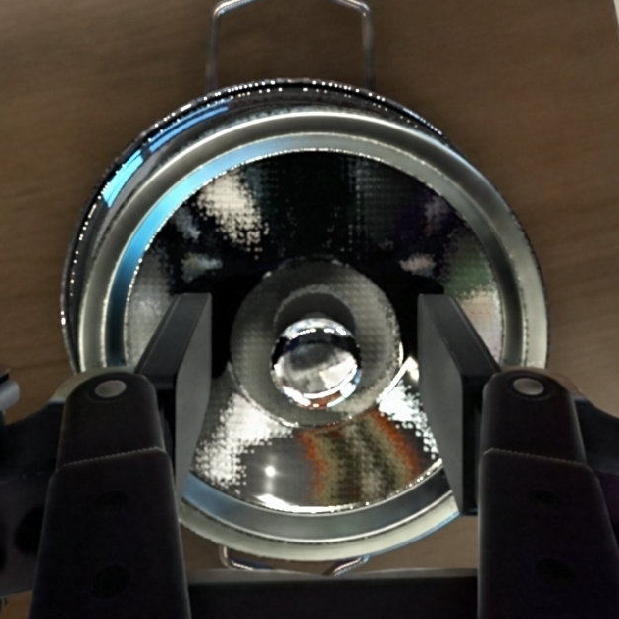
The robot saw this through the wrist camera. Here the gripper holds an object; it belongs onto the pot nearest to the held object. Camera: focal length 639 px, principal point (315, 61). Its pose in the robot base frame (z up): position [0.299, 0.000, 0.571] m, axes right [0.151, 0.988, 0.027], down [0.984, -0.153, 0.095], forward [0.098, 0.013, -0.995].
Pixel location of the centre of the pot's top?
(292, 307)
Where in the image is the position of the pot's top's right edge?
(522, 301)
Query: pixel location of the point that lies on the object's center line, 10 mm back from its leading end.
(316, 359)
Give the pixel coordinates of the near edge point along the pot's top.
(288, 77)
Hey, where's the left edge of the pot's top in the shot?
(58, 314)
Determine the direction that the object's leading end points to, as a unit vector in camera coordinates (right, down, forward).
[-0.01, -0.08, 1.00]
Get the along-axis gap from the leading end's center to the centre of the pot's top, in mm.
1 mm
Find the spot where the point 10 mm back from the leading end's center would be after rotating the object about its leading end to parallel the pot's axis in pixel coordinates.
(317, 360)
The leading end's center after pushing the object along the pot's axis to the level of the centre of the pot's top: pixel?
(315, 331)
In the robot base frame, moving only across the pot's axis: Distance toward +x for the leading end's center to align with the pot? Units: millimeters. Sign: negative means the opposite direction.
-6
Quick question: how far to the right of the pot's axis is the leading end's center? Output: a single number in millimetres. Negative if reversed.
+5
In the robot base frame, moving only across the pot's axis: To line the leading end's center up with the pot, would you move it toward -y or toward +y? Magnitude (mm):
-y, 4 mm
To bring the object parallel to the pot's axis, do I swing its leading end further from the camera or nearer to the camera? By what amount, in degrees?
Nearer, 1°
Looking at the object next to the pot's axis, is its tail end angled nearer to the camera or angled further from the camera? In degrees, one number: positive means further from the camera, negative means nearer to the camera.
-1
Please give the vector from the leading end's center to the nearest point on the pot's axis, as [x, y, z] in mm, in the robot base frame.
[-6.0, -4.1, 0.0]
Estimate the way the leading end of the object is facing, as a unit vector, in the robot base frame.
[0.02, 0.01, -1.00]
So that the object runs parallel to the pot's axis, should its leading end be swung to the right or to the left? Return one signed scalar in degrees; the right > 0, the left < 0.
-1
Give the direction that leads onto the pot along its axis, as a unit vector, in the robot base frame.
[0.00, 0.00, -1.00]
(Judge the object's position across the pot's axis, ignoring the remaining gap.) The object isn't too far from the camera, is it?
Yes, it is.
